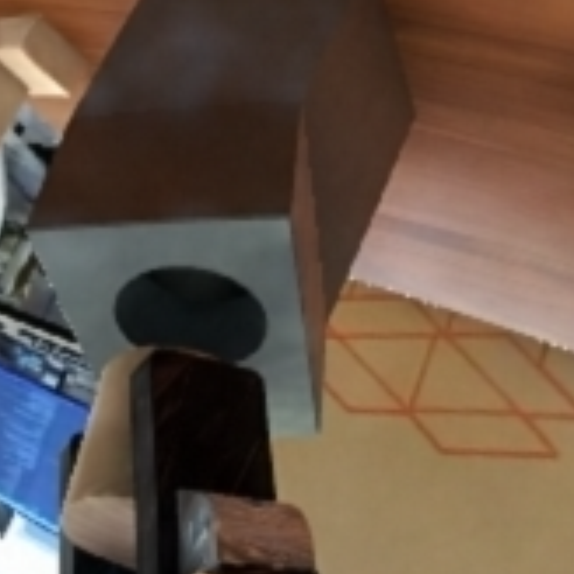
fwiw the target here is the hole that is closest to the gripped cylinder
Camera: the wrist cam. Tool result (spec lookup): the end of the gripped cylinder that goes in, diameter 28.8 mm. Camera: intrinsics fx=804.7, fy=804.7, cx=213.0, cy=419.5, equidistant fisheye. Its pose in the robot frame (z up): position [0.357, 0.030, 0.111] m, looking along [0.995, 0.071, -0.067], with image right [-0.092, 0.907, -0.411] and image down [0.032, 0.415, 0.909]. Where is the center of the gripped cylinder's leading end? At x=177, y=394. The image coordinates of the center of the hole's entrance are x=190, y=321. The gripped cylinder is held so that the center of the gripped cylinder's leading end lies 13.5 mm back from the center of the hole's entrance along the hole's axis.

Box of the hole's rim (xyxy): [113, 266, 267, 368]
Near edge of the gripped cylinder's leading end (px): x=186, y=347
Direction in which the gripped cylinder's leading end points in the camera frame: [0.17, -0.82, 0.55]
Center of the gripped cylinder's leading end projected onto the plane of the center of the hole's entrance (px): x=187, y=337
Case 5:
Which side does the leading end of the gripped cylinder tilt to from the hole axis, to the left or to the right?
Right
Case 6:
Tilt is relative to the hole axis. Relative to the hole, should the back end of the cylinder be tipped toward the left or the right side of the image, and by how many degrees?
Toward the right side, 3 degrees
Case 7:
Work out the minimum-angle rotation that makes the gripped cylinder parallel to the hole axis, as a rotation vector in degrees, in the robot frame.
[-2, 1, -1]
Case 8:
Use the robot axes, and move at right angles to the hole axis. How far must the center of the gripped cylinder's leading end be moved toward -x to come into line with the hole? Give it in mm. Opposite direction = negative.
+4.4
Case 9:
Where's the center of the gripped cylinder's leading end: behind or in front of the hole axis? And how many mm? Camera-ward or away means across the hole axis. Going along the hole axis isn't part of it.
Behind, 5.1 mm
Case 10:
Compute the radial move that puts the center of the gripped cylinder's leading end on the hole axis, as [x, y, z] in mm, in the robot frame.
[-4.4, -0.9, -2.4]
